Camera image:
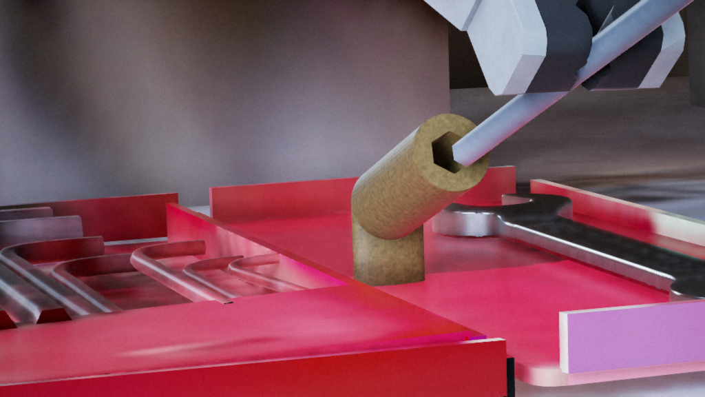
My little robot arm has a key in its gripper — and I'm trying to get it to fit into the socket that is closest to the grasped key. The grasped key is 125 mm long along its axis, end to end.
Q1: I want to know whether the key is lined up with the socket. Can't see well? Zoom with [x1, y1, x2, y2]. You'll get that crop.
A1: [410, 70, 550, 210]
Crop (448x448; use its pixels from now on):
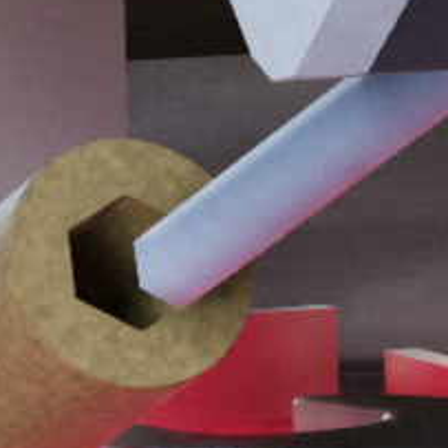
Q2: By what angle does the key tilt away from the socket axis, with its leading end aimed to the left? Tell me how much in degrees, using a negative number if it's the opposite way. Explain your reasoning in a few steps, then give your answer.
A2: Leading end at (174, 264)
30 mm back along its center line: (370, 118)
If it were straight, that would be at (344, 132)
The difference has a component of 27.1 px to the right
At about 15.28 px/mm, that's 27.1 / 15.28 = 1.8 mm
Its tail end leans asin(1.8 / 30) = 3° that way, so its leading end points to the left
=> +3
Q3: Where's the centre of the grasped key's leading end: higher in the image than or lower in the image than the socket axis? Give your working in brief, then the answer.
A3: Leading end at (174, 264), socket at (133, 262)
Gap along the axis ≈ 6.1 mm
Pushed straight in, it lands at (142, 289)
Its miss has a component of 26.1 px toward the bottom of the picture
Scale that way ≈ 14.57 px/mm
Offset = 26.1 / 14.57 = 1.8 mm
=> Lower
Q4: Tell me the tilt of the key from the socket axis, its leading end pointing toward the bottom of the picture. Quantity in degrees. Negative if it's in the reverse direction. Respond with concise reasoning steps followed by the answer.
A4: Leading end at (174, 264)
30 mm back along its center line: (370, 118)
If it were straight, that would be at (344, 132)
The difference has a component of 17.3 px toward the top of the picture
At about 15.59 px/mm, that's 17.3 / 15.59 = 1.1 mm
Its tail end leans asin(1.1 / 30) = 2° that way, so its leading end points toward the bottom of the picture
=> +2
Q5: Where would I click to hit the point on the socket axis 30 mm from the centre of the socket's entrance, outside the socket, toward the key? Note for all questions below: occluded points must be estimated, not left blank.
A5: (298, 132)
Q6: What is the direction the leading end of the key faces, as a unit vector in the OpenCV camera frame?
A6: [-0.36, 0.28, 0.89]
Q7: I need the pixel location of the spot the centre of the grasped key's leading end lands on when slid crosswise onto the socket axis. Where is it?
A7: (165, 237)
